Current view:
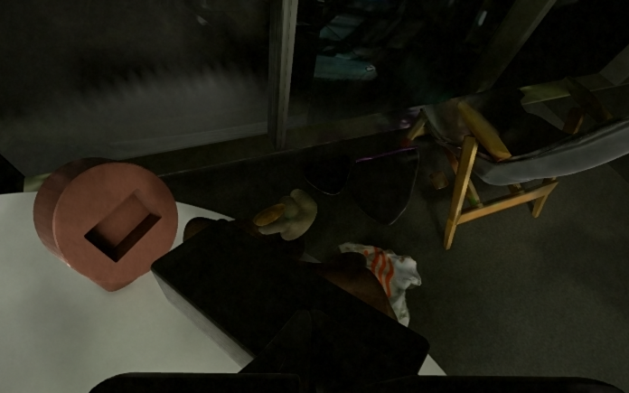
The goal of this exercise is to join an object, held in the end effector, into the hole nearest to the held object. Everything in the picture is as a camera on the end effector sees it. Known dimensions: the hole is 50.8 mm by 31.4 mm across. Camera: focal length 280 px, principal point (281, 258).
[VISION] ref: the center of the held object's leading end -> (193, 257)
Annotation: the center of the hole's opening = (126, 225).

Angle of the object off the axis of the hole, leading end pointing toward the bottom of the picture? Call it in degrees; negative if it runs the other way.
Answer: -10

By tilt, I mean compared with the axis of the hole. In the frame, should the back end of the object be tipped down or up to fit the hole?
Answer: up

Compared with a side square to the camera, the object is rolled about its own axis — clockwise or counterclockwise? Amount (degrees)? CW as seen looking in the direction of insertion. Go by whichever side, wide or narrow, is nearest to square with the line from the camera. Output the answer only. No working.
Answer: 23° clockwise

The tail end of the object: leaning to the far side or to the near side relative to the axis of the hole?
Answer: far side

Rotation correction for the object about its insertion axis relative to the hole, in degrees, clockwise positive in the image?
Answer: -12

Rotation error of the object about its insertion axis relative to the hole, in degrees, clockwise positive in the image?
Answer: +12

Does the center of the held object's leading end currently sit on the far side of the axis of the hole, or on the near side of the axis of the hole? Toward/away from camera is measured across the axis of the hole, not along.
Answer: near side

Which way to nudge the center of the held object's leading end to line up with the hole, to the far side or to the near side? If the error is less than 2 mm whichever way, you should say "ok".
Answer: far side

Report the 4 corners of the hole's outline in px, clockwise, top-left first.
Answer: (82, 236), (137, 187), (162, 216), (116, 263)

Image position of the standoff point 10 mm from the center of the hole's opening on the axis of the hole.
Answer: (134, 228)

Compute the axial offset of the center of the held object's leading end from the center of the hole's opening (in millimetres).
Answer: 84

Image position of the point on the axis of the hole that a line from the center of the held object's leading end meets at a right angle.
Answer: (201, 257)

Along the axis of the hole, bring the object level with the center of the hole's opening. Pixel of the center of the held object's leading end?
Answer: (118, 224)

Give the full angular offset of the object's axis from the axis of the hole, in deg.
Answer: 11
